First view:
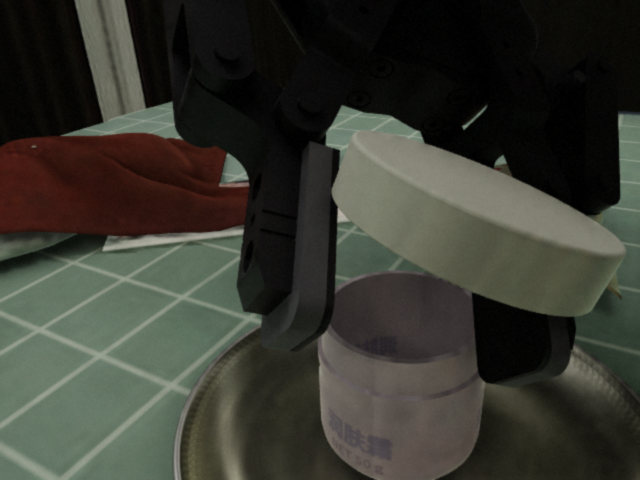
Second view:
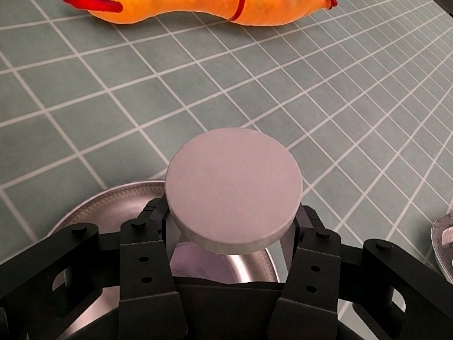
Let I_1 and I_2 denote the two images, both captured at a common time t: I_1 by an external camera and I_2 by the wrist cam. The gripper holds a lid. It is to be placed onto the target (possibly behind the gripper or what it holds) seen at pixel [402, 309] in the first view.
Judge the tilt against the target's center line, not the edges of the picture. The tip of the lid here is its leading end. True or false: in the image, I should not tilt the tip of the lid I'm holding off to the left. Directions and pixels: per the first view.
True
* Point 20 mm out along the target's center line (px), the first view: (404, 245)
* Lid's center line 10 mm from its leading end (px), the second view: (233, 180)
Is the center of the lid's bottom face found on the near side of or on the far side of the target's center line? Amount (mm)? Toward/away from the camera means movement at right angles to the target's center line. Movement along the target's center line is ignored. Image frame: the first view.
28.6 mm to the near side
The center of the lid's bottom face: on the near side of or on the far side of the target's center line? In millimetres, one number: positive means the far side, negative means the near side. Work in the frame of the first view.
-28.6
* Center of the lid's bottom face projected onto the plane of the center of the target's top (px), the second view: (202, 227)
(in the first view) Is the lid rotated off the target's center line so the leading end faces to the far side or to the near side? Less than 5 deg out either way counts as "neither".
Near side
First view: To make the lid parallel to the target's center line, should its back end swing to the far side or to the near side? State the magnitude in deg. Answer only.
9 deg to the near side
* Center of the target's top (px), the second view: (194, 290)
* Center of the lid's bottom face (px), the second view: (233, 193)
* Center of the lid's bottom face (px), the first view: (458, 237)
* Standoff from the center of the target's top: 37.1 mm
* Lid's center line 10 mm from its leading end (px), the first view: (481, 191)
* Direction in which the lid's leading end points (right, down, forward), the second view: [-0.01, 0.57, 0.82]
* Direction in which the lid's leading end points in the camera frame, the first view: [-0.34, 0.87, 0.35]
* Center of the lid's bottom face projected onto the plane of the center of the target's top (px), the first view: (446, 385)
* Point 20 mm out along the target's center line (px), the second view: (210, 279)
